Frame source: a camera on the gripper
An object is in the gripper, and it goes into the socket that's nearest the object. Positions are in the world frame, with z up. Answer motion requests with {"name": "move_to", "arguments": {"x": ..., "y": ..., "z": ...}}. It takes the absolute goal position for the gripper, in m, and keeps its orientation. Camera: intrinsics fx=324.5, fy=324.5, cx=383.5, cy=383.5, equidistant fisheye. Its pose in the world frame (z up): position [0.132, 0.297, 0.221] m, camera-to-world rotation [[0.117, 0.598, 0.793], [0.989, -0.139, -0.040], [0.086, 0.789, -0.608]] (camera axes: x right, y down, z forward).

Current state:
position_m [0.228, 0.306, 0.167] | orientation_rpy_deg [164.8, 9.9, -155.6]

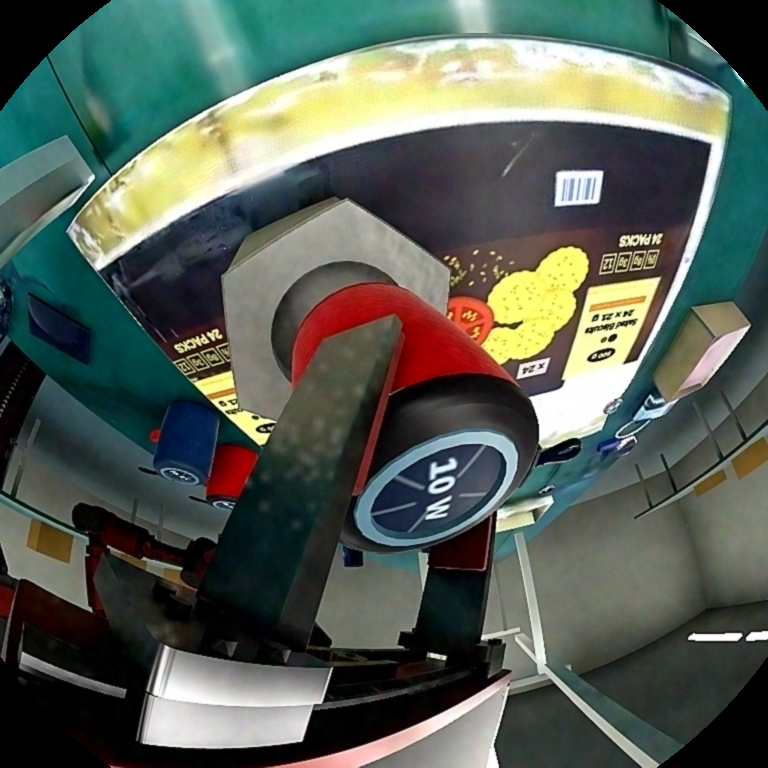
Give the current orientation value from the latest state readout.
[164.8, 9.9, -155.6]
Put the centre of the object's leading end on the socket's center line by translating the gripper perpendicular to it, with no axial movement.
{"name": "move_to", "arguments": {"x": 0.221, "y": 0.301, "z": 0.166}}
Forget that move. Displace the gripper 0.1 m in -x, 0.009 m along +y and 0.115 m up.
{"name": "move_to", "arguments": {"x": 0.128, "y": 0.315, "z": 0.282}}
